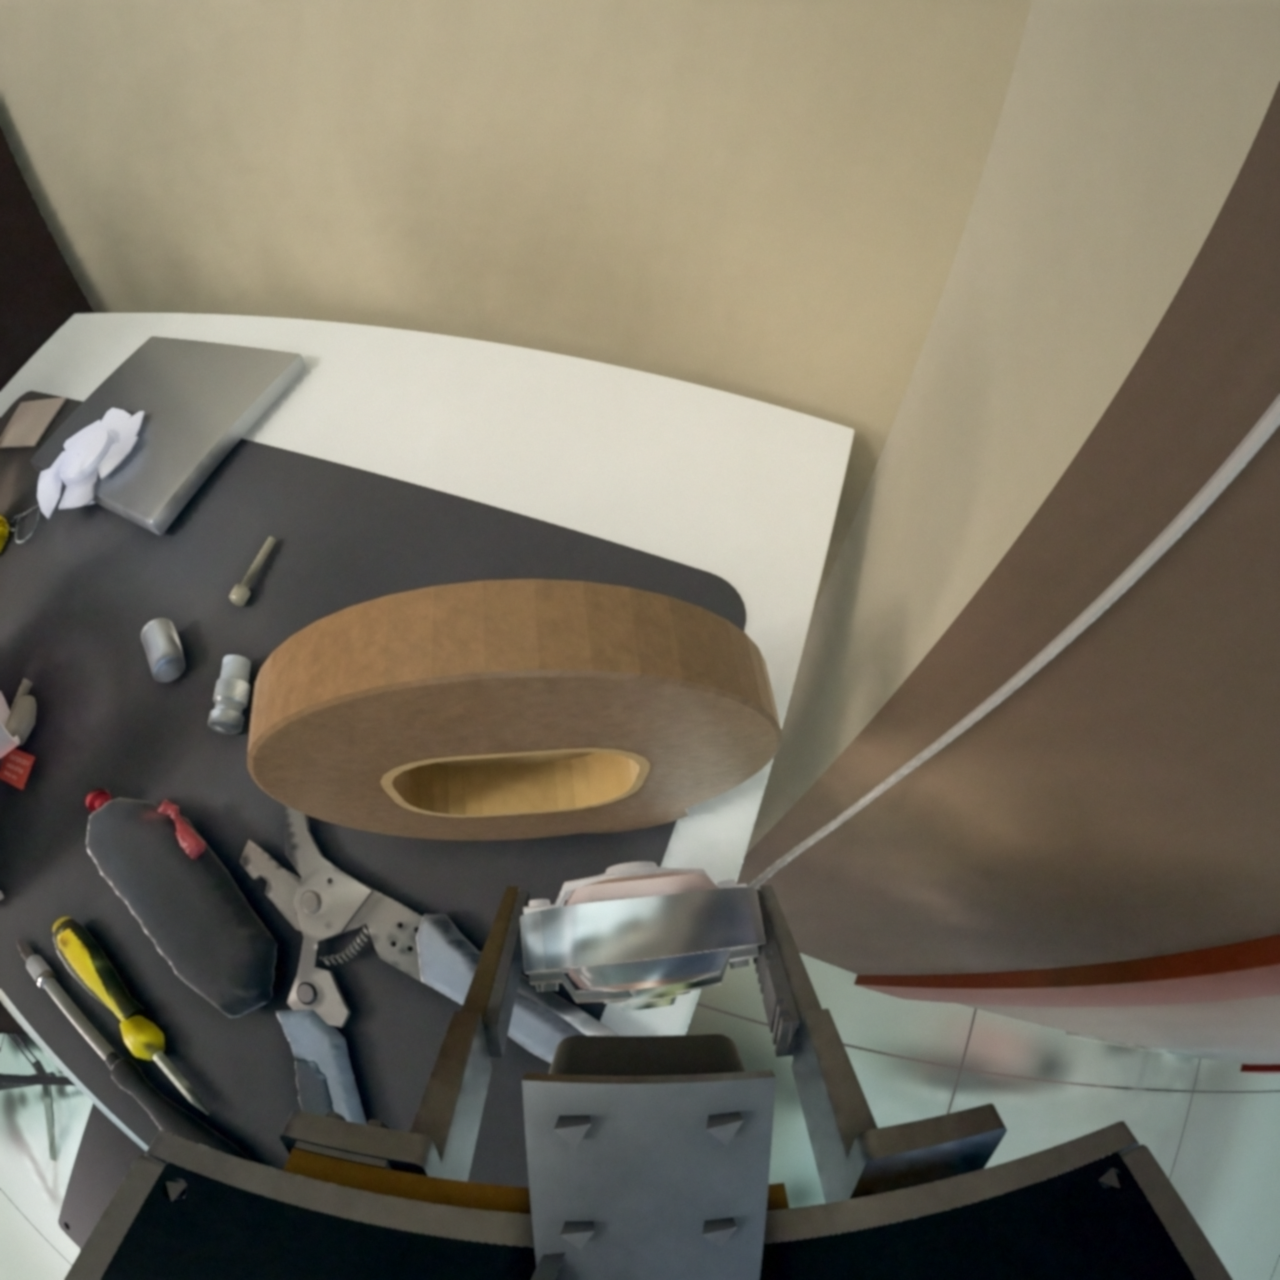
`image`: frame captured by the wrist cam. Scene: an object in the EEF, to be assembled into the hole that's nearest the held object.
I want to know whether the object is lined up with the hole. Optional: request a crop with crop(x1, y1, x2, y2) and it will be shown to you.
crop(210, 570, 890, 1250)
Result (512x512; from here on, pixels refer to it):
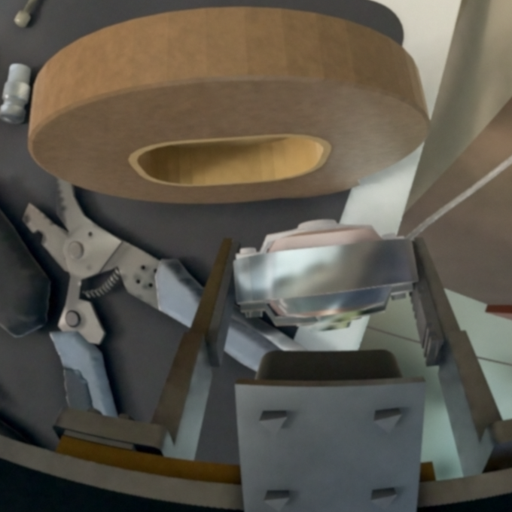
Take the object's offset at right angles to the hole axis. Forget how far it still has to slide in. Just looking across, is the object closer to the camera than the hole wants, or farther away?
farther away
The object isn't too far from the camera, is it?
Yes, it is.
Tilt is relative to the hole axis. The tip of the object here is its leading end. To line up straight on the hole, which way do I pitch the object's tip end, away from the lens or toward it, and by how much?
Toward the lens, 2°
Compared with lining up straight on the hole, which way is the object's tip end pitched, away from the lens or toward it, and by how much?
Away from the lens, 2°
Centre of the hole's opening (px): (231, 164)
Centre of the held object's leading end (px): (317, 223)
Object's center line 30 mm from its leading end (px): (327, 306)
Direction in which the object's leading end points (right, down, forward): [-0.12, -0.86, 0.50]
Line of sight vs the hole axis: 74 degrees
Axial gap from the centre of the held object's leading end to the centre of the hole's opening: 23 mm
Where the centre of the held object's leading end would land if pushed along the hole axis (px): (308, 160)
